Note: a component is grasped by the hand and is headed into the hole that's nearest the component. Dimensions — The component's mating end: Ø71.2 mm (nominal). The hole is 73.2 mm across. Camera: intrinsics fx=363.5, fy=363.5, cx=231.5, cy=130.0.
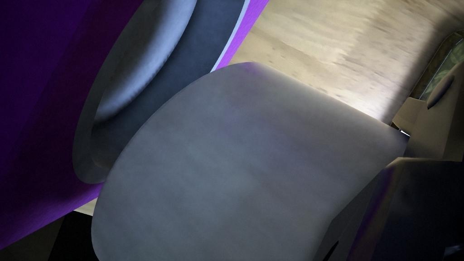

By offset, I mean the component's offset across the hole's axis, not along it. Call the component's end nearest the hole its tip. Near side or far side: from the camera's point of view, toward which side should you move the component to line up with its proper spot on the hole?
Far side
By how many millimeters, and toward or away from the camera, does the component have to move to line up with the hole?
2.7 mm away from the camera.
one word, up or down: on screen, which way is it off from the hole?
down
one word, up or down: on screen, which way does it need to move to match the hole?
up
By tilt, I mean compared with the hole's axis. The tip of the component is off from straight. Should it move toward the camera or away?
toward
